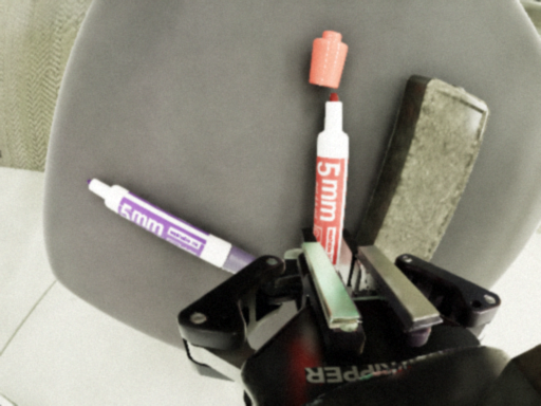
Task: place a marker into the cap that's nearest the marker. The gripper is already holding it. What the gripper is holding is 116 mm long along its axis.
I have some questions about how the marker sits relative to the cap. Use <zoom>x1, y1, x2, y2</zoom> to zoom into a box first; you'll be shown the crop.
<zoom>280, 60, 390, 170</zoom>
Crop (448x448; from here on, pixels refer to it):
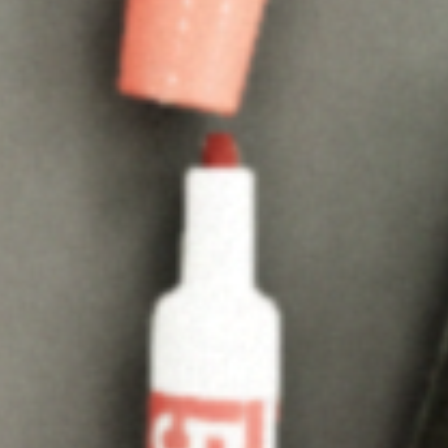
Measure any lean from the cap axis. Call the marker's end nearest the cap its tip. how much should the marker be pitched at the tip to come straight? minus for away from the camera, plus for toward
+6.5°
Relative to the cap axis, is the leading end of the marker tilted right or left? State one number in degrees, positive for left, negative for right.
10.3
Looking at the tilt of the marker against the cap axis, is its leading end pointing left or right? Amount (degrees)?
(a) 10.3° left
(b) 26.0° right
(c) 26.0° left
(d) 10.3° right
a
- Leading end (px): (219, 132)
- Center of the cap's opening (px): (176, 103)
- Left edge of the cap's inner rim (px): (125, 93)
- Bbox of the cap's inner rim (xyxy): [125, 93, 227, 113]
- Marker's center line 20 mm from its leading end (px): (217, 279)
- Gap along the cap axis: 3 mm
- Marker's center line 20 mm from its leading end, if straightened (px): (191, 274)
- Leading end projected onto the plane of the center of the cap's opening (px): (223, 113)
